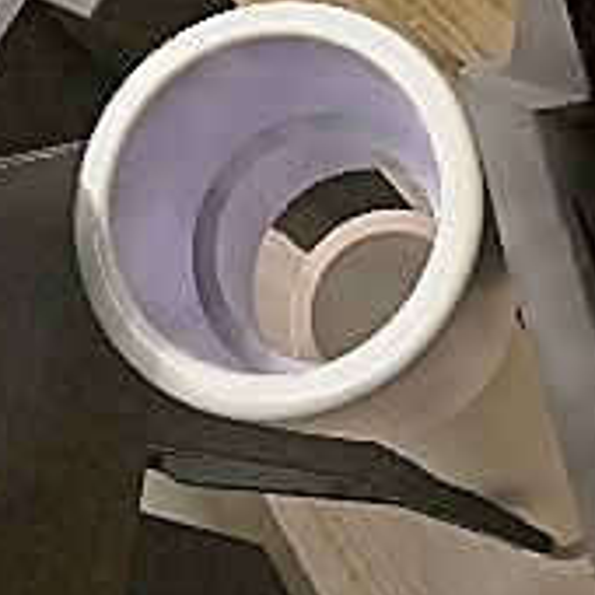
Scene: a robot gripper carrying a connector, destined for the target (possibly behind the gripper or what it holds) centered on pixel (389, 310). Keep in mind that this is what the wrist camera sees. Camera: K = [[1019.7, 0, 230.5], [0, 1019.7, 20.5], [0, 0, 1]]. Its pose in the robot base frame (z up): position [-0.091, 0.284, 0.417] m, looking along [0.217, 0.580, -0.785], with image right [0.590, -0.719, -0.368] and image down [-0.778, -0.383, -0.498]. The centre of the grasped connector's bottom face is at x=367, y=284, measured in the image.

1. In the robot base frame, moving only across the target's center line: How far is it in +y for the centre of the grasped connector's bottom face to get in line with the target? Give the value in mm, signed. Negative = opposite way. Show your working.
Move right ≈ -0.2 mm, along [0.63, -0.77, 0.00]
Move down in the image ≈ -0.2 mm, along [-0.77, -0.63, 0.00]
y: -0.2 × -0.77 + -0.2 × -0.63 = 0.3 mm
So: 0.3
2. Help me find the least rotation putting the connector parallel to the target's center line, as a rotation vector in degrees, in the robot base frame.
[-8, 4, 0]
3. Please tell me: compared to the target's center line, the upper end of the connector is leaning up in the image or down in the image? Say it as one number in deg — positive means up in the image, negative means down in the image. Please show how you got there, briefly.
Lower end at x=367, y=284
30 mm back along its center line: x=306, y=229
If it were straight, that would be at x=282, y=189
The difference has a component of 42.1 px down in the image
At about 10.3 px/mm, that's 42.1 / 10.3 = 4.1 mm
Its upper end leans asin(4.1 / 30) = 8° that way, so its lower end points up in the image
So: -8
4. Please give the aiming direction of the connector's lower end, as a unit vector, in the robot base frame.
[0.06, 0.14, -0.99]
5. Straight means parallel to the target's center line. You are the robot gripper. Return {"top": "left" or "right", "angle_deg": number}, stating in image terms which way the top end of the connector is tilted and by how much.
{"top": "right", "angle_deg": 4}
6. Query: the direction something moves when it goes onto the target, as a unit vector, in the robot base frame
[0.00, 0.00, -1.00]
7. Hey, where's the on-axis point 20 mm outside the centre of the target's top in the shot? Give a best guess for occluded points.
x=344, y=260
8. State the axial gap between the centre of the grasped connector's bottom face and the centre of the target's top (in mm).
11.4 mm
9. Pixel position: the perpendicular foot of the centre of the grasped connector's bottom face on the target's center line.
x=365, y=283
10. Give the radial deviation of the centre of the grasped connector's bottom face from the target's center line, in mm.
0.3 mm
